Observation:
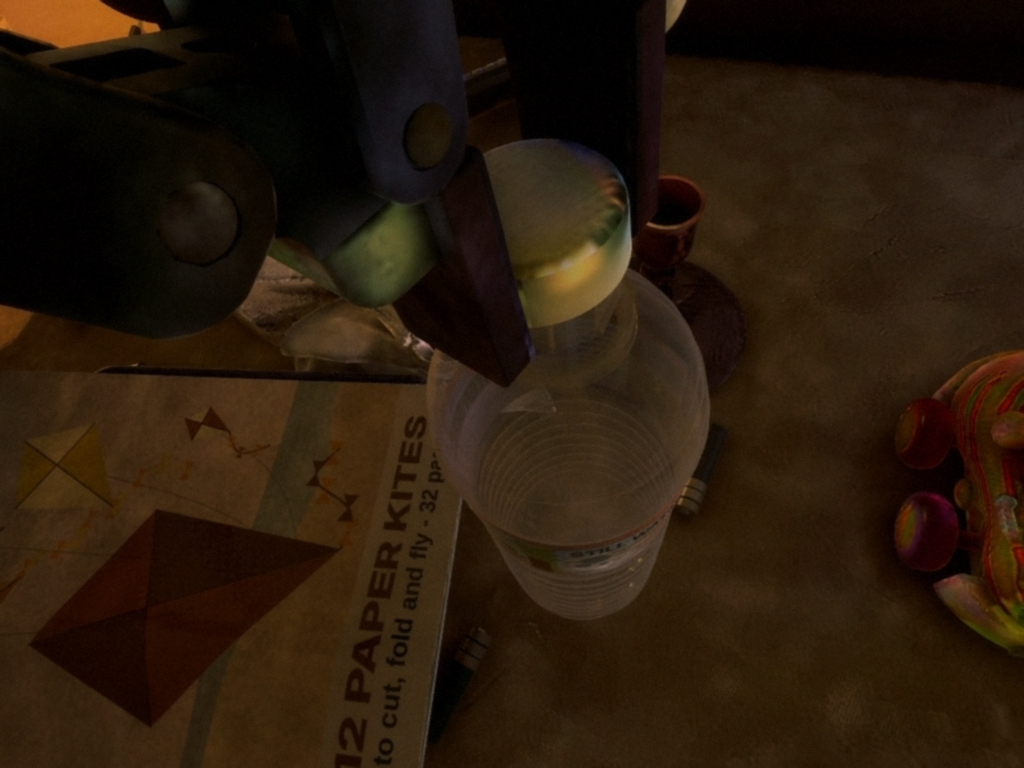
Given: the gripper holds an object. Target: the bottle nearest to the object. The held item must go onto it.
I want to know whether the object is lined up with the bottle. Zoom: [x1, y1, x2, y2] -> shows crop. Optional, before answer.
[380, 40, 720, 380]
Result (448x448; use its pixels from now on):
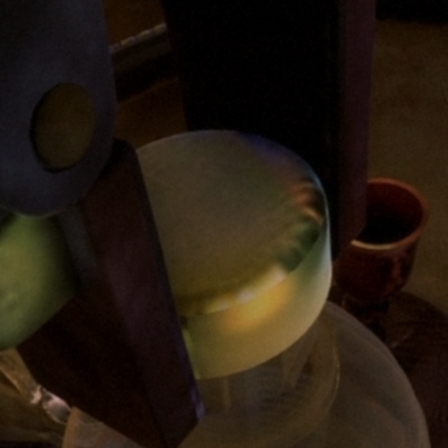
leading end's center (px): [205, 281]
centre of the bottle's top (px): [224, 304]
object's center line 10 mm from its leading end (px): [191, 215]
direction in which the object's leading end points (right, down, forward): [0.18, 0.52, 0.83]
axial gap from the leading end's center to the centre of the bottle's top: 8 mm
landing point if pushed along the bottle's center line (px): [211, 322]
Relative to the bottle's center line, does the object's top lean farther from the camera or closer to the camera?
farther
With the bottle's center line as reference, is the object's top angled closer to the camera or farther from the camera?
farther
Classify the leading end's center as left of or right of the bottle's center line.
left
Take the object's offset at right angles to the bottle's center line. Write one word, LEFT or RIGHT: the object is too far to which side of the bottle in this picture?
LEFT
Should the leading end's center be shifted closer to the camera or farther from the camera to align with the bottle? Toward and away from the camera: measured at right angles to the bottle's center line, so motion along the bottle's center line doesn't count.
farther
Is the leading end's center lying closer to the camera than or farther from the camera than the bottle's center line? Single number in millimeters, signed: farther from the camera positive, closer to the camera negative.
-2
